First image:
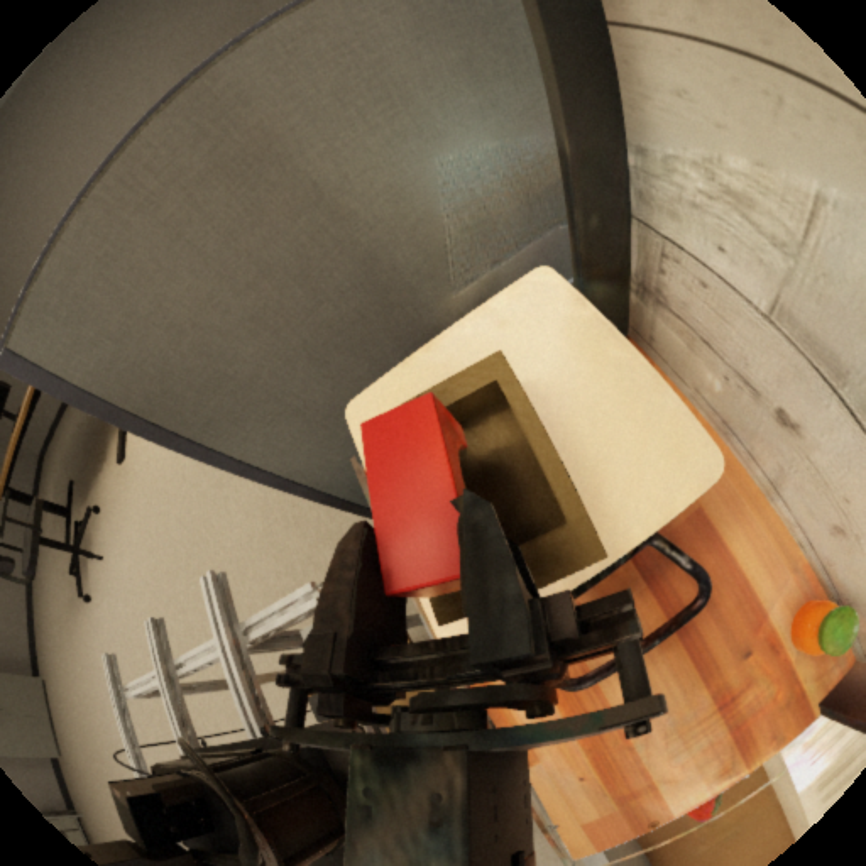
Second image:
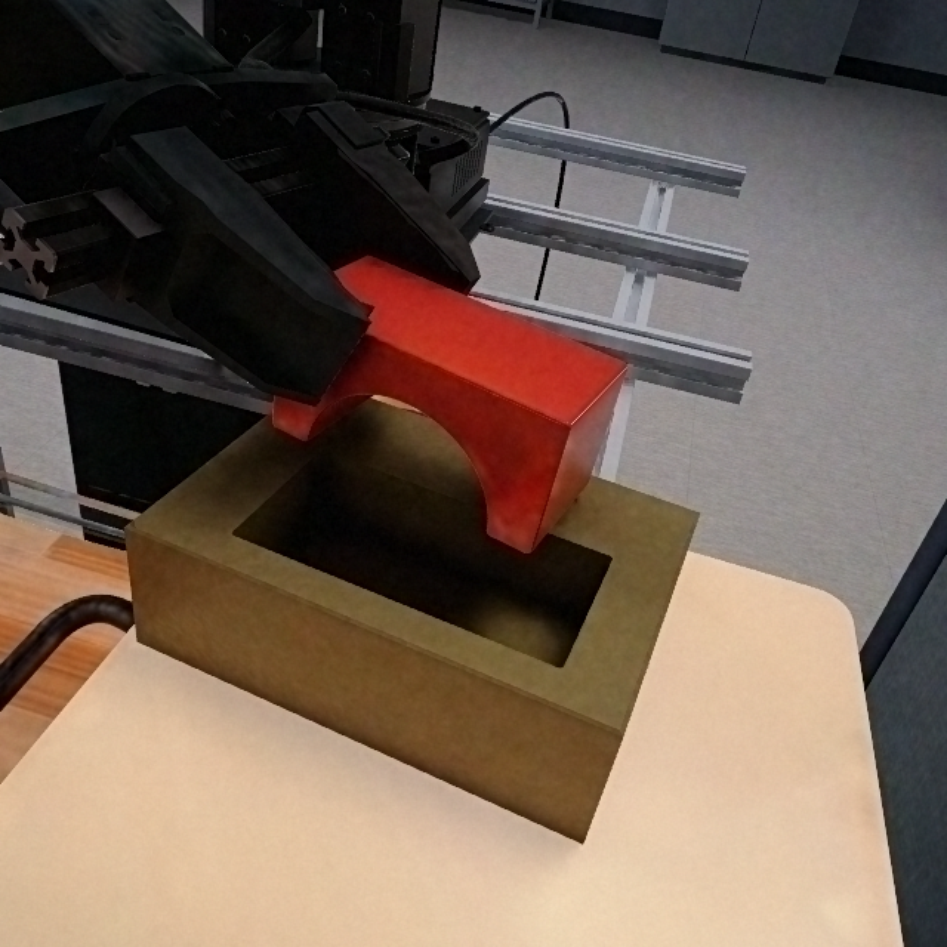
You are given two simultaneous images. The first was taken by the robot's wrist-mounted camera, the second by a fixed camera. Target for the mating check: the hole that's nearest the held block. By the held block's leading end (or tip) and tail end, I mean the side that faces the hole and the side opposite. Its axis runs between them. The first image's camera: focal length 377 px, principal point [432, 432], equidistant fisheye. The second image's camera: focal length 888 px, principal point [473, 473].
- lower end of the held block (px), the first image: [446, 510]
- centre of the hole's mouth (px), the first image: [491, 464]
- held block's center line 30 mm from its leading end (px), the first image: [409, 489]
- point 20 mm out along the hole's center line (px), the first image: [476, 447]
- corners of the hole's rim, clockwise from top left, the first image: [428, 416], [496, 379], [567, 522], [484, 560]
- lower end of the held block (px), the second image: [430, 456]
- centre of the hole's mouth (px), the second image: [427, 546]
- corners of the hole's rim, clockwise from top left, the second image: [229, 534], [322, 449], [613, 557], [562, 669]
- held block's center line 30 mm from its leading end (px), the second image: [455, 328]
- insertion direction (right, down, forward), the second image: [-0.14, 0.81, 0.58]
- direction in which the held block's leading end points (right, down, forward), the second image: [-0.18, 0.79, 0.59]
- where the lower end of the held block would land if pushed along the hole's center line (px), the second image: [428, 471]
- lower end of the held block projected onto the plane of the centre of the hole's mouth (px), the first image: [450, 511]
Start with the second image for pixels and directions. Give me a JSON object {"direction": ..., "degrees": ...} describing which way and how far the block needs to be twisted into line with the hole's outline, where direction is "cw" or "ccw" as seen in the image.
{"direction": "ccw", "degrees": 6}
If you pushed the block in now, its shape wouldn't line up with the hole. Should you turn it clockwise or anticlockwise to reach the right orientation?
Turn it anticlockwise.
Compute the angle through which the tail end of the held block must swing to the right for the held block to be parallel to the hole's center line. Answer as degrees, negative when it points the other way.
-2
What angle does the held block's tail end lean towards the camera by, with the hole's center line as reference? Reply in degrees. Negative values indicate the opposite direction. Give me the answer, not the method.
1
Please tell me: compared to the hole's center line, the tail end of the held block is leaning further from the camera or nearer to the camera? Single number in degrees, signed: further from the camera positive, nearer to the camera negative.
-1
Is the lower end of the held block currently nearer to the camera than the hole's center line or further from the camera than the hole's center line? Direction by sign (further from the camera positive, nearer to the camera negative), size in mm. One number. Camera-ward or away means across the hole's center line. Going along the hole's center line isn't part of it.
23.7
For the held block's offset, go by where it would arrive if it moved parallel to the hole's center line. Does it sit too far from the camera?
Yes.
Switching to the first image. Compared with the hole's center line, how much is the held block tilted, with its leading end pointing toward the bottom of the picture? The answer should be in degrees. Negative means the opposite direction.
3
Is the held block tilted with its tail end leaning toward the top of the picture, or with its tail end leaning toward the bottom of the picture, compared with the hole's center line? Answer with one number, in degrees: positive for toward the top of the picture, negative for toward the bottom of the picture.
3
